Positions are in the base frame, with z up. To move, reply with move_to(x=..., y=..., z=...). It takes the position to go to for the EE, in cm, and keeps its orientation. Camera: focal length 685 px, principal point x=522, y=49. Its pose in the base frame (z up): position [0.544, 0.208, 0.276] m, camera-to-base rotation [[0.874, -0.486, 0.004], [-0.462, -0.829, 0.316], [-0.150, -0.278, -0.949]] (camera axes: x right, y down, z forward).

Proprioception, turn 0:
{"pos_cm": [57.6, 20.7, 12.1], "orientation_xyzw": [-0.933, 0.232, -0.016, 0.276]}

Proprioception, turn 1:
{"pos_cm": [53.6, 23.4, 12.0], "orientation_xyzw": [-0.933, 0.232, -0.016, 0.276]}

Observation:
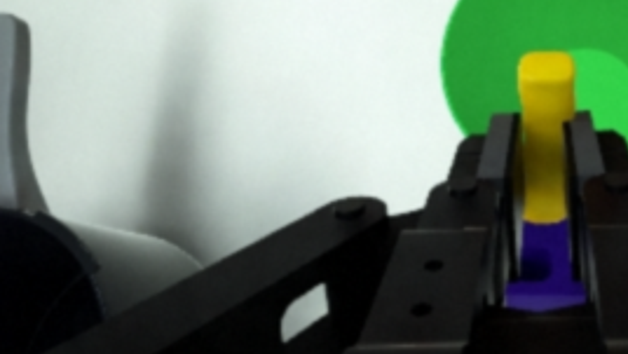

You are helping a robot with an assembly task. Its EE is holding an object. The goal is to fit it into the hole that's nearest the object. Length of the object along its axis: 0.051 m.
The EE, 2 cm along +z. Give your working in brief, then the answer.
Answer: Now at [53.6, 23.4, 12.0]
Move by [0.0, 0.0, 2.0]
x: 53.6 + 0.0 = 53.6
y: 23.4 + 0.0 = 23.4
z: 12.0 + 2.0 = 14.0
Final answer: move_to(x=53.6, y=23.4, z=14.0)
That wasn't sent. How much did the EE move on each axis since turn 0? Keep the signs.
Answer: [-4.0, 2.7, -0.1]
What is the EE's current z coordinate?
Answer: 12.0 cm
